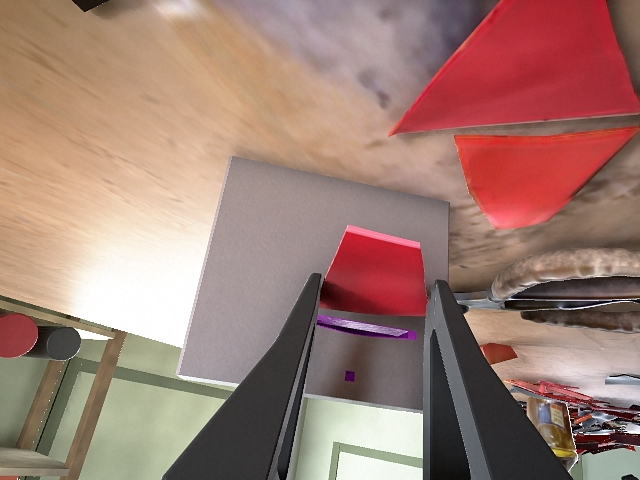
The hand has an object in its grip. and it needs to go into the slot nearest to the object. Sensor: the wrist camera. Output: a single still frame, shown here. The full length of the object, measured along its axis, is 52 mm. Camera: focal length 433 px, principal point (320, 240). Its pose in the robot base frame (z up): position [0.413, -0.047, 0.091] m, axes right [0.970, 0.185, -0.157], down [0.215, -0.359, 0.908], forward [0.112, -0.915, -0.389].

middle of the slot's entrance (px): (354, 327)
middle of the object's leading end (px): (370, 311)
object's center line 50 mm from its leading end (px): (379, 235)
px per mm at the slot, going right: 2.5
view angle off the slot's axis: 18 deg
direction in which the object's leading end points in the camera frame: [0.05, 0.55, 0.84]
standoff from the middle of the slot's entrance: 12.4 mm
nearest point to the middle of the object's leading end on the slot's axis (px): (363, 321)
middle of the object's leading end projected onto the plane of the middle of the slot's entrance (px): (361, 318)
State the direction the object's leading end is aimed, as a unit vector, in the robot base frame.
[0.26, -0.95, 0.16]
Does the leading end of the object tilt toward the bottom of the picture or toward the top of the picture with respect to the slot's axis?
down
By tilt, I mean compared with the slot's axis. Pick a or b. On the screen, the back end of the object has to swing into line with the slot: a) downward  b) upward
a
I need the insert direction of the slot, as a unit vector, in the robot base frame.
[0.00, -1.00, 0.00]
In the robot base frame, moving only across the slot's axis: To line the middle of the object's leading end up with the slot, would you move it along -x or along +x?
-x
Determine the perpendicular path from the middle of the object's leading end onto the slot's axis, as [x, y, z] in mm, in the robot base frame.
[-2.1, 0.0, 4.0]
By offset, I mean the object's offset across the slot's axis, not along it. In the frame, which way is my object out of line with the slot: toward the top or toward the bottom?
top
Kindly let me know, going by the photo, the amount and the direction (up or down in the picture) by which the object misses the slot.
Up, 3.6 mm
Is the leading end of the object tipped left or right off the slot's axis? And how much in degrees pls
right, 13 deg
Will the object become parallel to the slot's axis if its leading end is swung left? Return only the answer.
yes
